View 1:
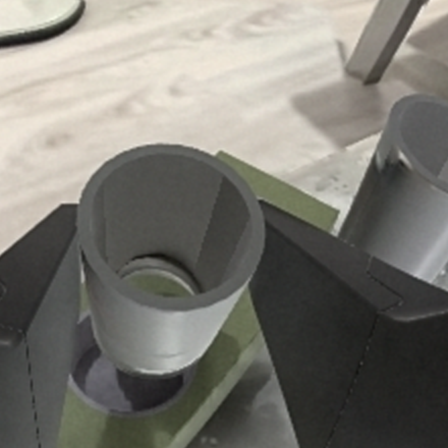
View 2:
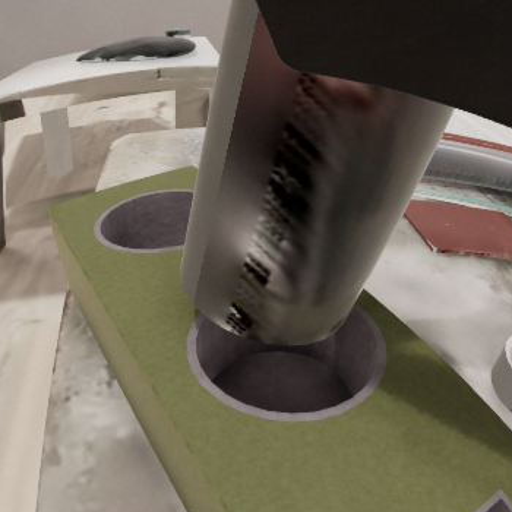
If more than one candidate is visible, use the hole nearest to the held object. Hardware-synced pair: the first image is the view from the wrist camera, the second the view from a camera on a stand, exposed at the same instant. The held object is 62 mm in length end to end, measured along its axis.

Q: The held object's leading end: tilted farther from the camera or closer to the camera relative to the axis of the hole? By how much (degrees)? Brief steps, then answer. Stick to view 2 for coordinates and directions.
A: If it were straight, the held object would be seen about 54° from end-on
It's seen about 52° from end-on
Its upper end leans 54 - 52 = 2° closer to the camera, so its leading end points farther from the camera
Answer: Farther, 2°
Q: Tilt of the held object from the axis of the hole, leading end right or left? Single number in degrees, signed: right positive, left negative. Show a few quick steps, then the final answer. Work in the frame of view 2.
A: Leading end at (267, 281)
30 mm back along its center line: (316, 142)
If it were straight, that would be at (272, 131)
The difference has a component of 44.9 px right
At about 6.46 px/mm, that's 44.9 / 6.46 = 7.0 mm
Its upper end leans asin(7.0 / 30) = 13° that way, so its leading end points left
Answer: -13
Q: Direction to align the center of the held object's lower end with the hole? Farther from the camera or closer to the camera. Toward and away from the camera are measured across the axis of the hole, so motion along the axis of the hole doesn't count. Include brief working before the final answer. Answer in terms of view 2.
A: View 2: leading end at (267, 281), hole at (288, 340)
View 1: leading end at (152, 321), hole at (128, 355)
Let g be the gap along the axis, d the offset away from view 2's camera, and s the offset to the right in view 2
s ≈ -5.1 mm
In view 2 it looks 10.8 mm out along the axis: 0.73 g + 0.68 d + 0.03 s = 10.8
In view 1 it looks 6.4 mm across the axis (right is positive): 0.97 d + 0.23 s = 6.4
Solving: g = 7.7 mm, d = 7.8 mm
Answer: Closer
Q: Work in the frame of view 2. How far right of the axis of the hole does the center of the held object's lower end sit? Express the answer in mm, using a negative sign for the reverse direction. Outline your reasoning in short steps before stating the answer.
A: Leading end at (267, 281), hole at (288, 340)
Gap along the axis ≈ 7.7 mm
Pushed straight in, it lands at (265, 311)
Its miss has a component of 25.5 px left
Scale that way ≈ 5.03 px/mm
Offset = 25.5 / 5.03 = 5.1 mm
Answer: -5.1
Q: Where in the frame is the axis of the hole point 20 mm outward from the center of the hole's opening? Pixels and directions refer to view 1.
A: (129, 320)
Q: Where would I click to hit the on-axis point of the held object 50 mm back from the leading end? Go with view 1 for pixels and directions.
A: (166, 249)
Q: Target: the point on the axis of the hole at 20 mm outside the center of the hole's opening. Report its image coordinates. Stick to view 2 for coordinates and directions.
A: (298, 251)
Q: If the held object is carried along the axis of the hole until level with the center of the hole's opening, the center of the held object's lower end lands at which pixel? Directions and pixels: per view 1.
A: (151, 334)
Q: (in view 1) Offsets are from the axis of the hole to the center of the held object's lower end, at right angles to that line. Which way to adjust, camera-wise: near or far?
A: Near.
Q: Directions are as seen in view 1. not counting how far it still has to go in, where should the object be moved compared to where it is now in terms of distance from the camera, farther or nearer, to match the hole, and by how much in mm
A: nearer, 7.0 mm
